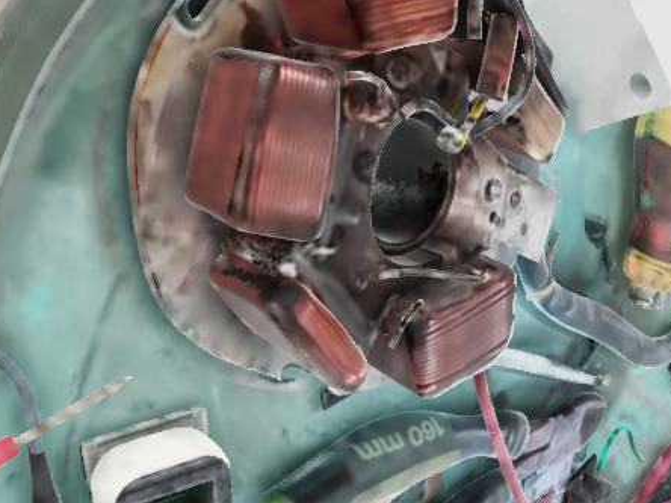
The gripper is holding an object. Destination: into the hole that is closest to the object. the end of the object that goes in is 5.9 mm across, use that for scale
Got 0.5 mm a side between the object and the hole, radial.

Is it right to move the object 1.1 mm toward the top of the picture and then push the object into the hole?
No. That move goes the wrong way. Shift the object 1.1 mm toward the bottom of the picture. Then push it straight in.

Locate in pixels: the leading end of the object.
(132, 375)

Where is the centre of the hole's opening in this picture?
(640, 86)

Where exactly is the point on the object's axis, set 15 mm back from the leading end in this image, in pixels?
(60, 417)

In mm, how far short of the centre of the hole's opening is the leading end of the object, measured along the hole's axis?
152.7 mm

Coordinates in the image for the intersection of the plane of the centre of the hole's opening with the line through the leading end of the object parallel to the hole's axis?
(638, 82)

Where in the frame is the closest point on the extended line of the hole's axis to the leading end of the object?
(135, 381)
